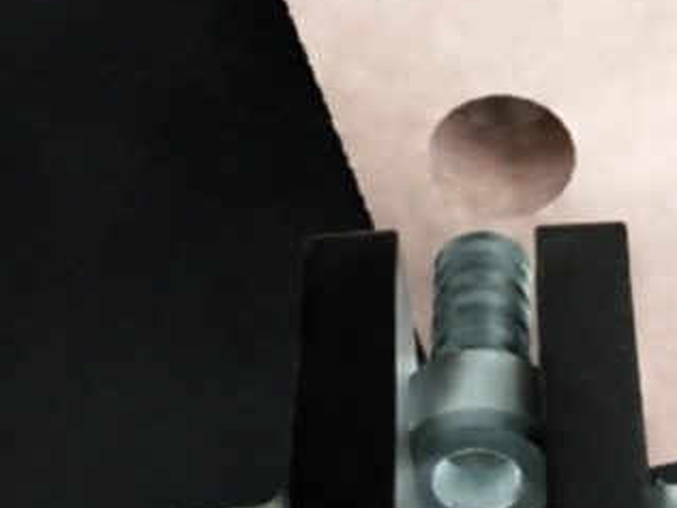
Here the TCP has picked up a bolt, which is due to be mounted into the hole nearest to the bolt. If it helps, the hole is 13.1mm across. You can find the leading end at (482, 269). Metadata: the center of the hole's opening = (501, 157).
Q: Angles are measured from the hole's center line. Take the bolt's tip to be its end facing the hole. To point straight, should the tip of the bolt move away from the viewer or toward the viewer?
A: away
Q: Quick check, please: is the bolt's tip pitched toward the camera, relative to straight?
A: Yes
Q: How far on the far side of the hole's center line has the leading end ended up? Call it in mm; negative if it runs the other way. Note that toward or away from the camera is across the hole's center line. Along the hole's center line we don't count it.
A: -2.6
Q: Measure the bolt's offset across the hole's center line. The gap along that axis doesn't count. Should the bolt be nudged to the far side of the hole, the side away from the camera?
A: Yes
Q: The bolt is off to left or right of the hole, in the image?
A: Left
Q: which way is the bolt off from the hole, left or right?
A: left
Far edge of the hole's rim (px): (500, 218)
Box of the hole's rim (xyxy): [426, 94, 575, 218]
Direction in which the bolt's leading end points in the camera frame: [0.02, -0.61, 0.80]
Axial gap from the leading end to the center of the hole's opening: 20.0 mm
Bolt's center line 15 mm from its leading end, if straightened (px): (480, 387)
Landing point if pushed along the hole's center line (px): (484, 132)
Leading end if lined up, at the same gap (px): (500, 295)
